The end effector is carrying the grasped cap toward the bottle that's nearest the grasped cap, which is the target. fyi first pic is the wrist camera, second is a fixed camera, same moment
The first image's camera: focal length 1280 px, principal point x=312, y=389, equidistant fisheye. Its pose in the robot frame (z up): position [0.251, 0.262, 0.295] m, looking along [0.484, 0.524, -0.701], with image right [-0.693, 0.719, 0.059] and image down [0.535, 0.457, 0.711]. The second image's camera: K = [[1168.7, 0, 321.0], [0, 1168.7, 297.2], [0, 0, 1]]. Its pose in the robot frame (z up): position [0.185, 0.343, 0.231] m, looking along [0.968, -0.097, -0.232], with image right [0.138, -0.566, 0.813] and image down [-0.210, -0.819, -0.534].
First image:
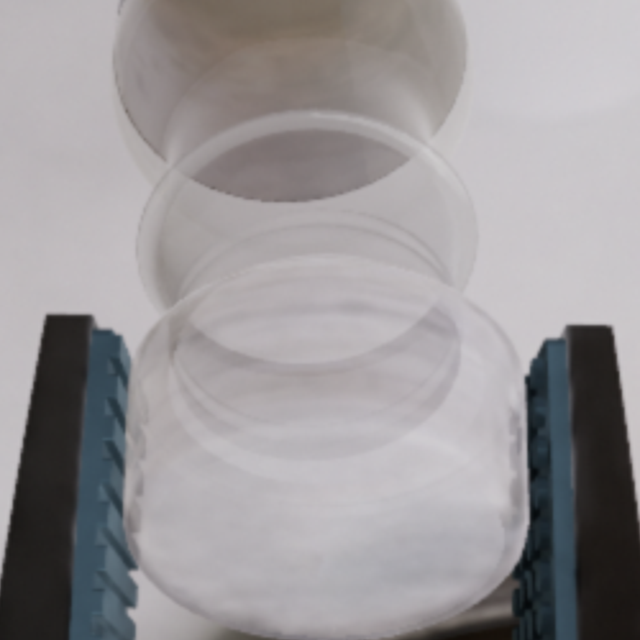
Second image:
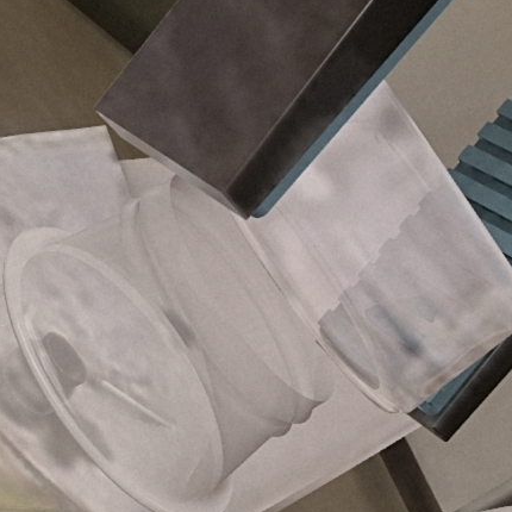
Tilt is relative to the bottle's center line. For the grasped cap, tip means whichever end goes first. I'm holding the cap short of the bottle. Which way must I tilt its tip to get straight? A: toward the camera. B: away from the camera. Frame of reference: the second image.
B

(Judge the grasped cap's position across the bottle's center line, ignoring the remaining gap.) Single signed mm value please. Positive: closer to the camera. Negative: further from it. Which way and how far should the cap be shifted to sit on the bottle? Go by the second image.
-1.5

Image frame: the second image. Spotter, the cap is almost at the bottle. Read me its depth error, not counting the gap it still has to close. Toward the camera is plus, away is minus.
+1.5 mm

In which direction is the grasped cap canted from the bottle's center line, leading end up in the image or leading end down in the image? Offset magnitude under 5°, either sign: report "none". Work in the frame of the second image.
none

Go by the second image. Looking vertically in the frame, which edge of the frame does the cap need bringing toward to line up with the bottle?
The top edge
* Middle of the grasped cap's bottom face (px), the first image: x=326, y=392
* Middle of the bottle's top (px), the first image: x=316, y=346
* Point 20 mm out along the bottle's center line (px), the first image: x=328, y=481
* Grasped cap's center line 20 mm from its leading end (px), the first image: x=326, y=549
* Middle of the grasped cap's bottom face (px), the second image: x=296, y=266
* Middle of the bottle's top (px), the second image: x=235, y=299
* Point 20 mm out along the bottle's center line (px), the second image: x=373, y=206
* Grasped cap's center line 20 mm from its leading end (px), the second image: x=440, y=167
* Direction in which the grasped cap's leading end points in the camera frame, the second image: [-0.82, 0.56, 0.13]
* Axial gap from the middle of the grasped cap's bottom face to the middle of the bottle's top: 8.8 mm
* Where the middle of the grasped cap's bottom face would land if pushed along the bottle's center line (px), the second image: x=236, y=307
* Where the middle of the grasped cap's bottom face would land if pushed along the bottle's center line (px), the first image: x=321, y=335
